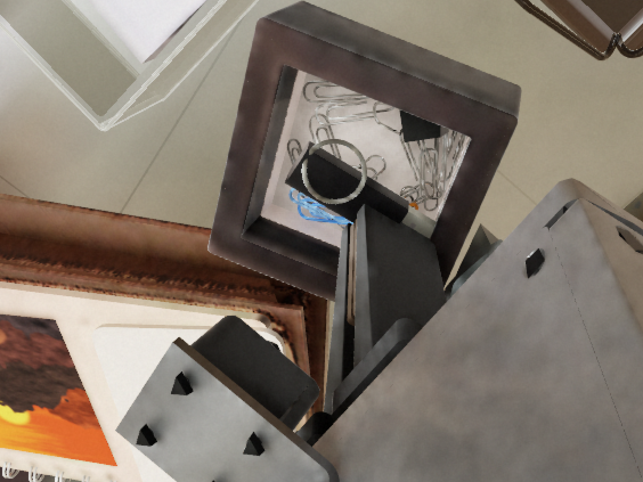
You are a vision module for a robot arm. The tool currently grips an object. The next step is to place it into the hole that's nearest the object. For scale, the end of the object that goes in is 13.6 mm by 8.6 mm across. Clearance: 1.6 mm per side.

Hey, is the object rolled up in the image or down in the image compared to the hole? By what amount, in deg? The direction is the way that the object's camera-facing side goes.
down, 0.2°
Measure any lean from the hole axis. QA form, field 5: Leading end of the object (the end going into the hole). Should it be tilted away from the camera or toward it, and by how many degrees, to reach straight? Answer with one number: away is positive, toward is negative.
-8.1°
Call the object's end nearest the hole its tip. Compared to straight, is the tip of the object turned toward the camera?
No
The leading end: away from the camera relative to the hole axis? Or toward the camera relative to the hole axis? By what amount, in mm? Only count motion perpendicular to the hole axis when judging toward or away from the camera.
away, 4.4 mm
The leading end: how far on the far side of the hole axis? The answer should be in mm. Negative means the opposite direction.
4.4
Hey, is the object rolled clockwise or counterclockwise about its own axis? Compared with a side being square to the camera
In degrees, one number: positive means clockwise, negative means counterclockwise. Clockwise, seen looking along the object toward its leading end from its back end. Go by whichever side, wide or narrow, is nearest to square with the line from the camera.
28.2
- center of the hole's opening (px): [469, 275]
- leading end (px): [426, 238]
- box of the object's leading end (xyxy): [415, 221, 437, 255]
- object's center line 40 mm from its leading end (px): [317, 173]
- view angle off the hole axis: 74.4°
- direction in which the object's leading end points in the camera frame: [0.83, 0.47, 0.30]
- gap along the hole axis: 17.4 mm
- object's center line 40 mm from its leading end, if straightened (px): [329, 154]
